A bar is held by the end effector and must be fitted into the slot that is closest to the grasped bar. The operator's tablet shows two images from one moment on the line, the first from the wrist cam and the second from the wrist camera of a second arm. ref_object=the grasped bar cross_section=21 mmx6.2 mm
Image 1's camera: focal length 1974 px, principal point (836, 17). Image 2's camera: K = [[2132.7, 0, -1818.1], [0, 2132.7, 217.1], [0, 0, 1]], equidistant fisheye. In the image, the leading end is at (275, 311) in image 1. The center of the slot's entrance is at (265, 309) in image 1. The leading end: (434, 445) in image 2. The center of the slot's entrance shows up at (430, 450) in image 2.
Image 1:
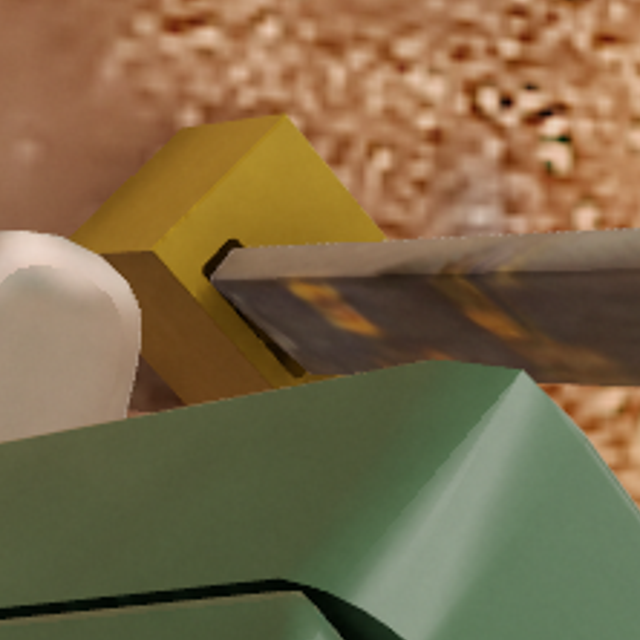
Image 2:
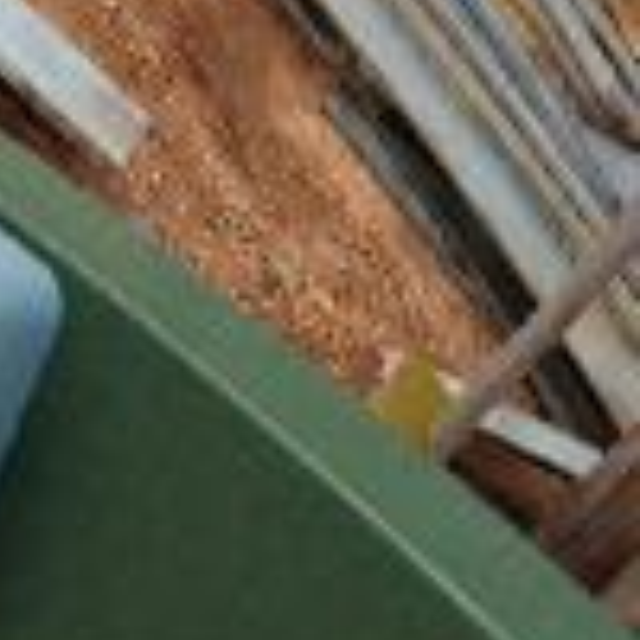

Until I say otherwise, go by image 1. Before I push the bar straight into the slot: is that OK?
No. Twist the bar 6° clockwise, as seen from its rear end. Shift the bar 1 mm toward the camera. Then guide it straight in.
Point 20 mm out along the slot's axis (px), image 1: (345, 308)
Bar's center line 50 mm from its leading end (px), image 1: (487, 311)
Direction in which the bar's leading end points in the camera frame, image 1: [-0.70, 0.11, 0.70]
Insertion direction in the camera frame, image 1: [-0.72, 0.11, 0.69]
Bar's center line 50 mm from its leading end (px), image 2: (544, 328)
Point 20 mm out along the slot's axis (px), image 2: (473, 403)
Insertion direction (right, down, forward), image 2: [-0.06, 0.68, 0.73]
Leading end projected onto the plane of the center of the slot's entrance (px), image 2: (430, 449)
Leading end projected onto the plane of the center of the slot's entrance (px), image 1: (269, 311)
